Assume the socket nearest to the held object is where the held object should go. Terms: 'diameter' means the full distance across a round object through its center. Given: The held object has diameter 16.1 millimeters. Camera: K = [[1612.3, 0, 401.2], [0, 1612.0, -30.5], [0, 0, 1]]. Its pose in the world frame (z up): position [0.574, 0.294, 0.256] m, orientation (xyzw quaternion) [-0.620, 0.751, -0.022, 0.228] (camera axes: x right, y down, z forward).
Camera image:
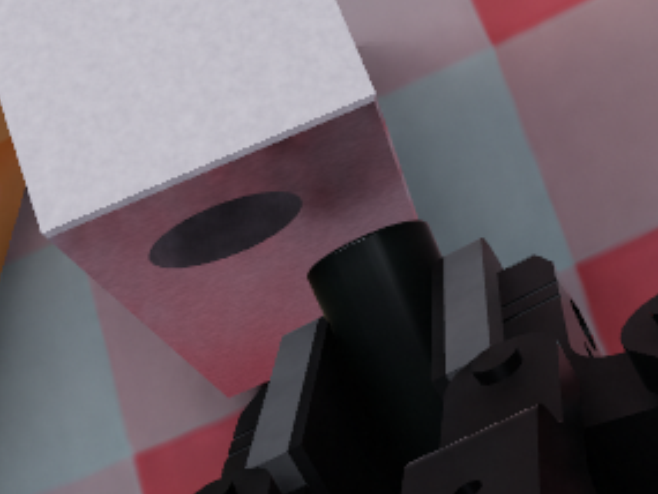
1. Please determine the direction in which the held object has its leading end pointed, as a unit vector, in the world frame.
[0.96, 0.27, 0.08]

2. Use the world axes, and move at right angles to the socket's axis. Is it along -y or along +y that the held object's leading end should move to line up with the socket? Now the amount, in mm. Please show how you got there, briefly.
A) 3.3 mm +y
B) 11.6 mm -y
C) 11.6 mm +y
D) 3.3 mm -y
Move right ≈ -14.9 mm, along [0.26, -0.92, -0.29]
Move farther from the camera ≈ -7.6 mm, along [-0.08, 0.28, -0.96]
y: -14.9 × -0.92 + -7.6 × 0.28 = 11.6 mm
=> C

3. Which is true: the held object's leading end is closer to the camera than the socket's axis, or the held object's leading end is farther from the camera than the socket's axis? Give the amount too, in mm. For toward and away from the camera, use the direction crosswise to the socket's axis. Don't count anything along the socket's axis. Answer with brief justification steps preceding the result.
Leading end at (367, 248), socket at (226, 230)
Gap along the axis ≈ 6.2 mm
Pushed straight in, it lands at (348, 203)
Its miss has a component of 20.3 px farther from the camera
Scale that way ≈ 2.66 px/mm
Offset = 20.3 / 2.66 = 7.6 mm
=> 7.6 mm farther

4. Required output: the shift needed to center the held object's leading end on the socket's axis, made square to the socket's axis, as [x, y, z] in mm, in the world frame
[-3.2, 11.7, 11.6]

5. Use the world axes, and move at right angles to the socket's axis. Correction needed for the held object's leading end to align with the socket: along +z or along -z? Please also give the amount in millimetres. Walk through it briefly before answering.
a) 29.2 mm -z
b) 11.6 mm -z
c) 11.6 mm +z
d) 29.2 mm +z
Move right ≈ -14.9 mm, along [0.26, -0.92, -0.29]
Move farther from the camera ≈ -7.6 mm, along [-0.08, 0.28, -0.96]
z: -14.9 × -0.29 + -7.6 × -0.96 = 11.6 mm
=> c

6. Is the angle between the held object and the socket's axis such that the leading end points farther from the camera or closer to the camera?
closer

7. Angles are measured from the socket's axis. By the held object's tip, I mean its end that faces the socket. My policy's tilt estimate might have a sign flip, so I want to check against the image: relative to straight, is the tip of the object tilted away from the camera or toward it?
The tip is tilted toward the camera.

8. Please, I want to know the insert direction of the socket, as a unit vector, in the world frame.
[0.96, 0.27, 0.00]

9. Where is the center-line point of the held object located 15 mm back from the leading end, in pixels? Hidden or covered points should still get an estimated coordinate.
(416, 363)

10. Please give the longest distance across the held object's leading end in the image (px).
133

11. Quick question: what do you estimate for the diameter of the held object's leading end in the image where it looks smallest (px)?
28

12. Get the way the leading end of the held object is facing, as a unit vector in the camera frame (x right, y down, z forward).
[-0.40, -0.85, 0.35]

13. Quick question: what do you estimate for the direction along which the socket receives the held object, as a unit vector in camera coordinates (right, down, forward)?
[-0.37, -0.82, 0.42]

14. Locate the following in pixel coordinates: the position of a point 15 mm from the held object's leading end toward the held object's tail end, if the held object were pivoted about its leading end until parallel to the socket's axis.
(413, 362)

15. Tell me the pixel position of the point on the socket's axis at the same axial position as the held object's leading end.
(243, 278)

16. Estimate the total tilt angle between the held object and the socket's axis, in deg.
5
